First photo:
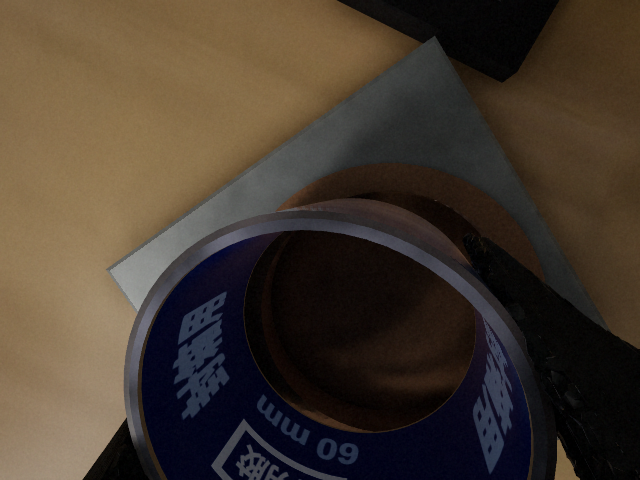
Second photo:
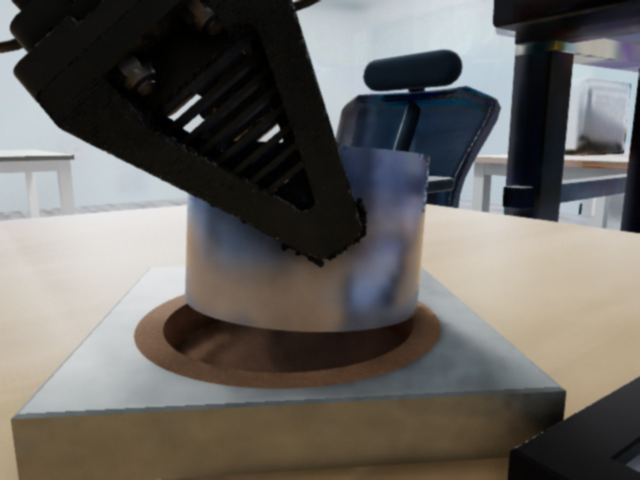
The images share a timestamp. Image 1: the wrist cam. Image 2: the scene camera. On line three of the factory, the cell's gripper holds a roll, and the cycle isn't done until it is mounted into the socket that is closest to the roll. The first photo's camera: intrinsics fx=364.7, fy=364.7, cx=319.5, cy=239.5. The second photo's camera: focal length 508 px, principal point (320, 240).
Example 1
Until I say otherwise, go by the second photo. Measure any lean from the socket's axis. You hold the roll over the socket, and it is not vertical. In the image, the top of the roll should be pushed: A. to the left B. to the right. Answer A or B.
A

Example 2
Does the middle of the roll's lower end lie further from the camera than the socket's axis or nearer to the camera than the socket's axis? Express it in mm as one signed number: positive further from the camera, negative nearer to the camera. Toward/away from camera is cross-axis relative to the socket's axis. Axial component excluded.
+10

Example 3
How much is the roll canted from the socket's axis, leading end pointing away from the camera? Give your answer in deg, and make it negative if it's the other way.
-4.2

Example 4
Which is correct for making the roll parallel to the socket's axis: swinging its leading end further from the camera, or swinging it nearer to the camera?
Further
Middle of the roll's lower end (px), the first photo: (351, 325)
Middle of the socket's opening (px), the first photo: (384, 319)
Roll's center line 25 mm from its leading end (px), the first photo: (337, 360)
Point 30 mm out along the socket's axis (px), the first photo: (388, 363)
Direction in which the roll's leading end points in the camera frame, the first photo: [0.23, -0.15, 0.96]
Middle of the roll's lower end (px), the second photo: (302, 297)
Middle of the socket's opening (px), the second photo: (290, 317)
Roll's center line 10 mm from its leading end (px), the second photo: (303, 270)
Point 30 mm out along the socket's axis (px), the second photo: (288, 232)
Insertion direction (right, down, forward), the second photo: [0.00, 0.98, 0.20]
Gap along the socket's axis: 4 mm
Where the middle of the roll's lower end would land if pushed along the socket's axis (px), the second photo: (302, 307)
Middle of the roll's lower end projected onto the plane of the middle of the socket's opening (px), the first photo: (352, 320)
